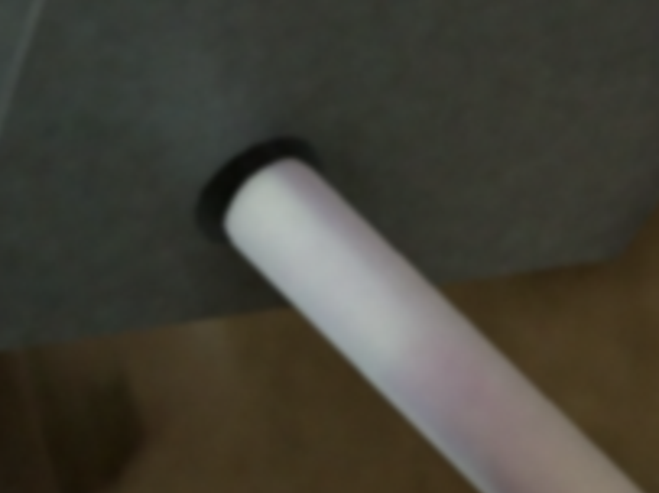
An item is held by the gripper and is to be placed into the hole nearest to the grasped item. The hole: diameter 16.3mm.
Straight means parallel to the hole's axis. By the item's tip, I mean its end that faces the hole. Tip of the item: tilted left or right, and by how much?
Left by 9°
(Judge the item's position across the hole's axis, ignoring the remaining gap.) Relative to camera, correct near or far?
Far
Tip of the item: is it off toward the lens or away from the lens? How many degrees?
Toward the lens, 10°
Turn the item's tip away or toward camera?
away
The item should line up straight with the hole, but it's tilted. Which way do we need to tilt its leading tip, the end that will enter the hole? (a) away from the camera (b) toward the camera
a
